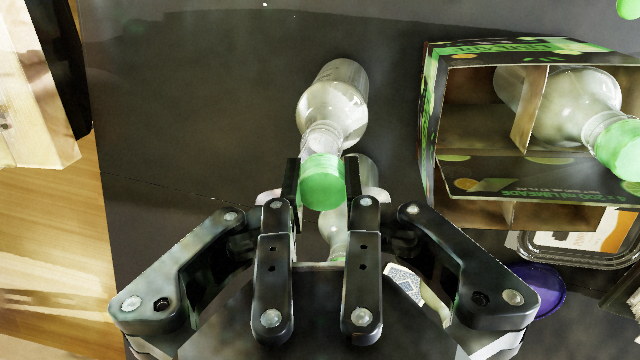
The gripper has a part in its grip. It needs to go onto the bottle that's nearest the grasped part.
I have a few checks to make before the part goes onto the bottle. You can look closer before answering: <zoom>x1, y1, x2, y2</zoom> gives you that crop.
<zoom>280, 130, 380, 230</zoom>
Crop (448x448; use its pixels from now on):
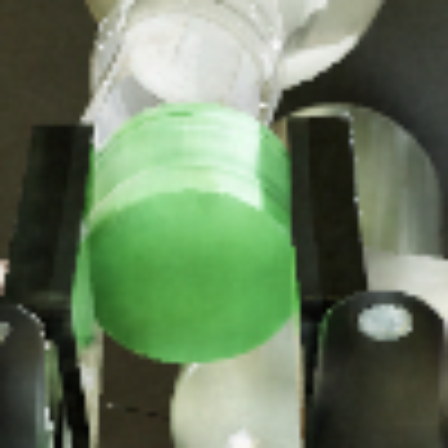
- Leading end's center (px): (192,190)
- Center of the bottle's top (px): (165,133)
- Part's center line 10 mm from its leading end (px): (191,241)
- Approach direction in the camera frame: [0.14, -0.48, 0.86]
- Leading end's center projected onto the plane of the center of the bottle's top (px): (196,176)
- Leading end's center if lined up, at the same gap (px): (161,146)
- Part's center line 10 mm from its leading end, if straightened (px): (180,231)
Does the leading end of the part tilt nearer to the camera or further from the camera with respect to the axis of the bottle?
Nearer
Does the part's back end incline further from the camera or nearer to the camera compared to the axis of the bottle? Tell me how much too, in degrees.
Further, 6°
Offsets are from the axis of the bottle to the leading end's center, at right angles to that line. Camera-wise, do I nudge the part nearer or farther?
nearer
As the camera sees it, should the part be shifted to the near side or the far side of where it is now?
the near side
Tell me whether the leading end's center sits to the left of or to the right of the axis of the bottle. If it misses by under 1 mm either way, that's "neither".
Right
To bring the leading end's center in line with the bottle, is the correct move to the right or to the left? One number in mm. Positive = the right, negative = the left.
-5.0
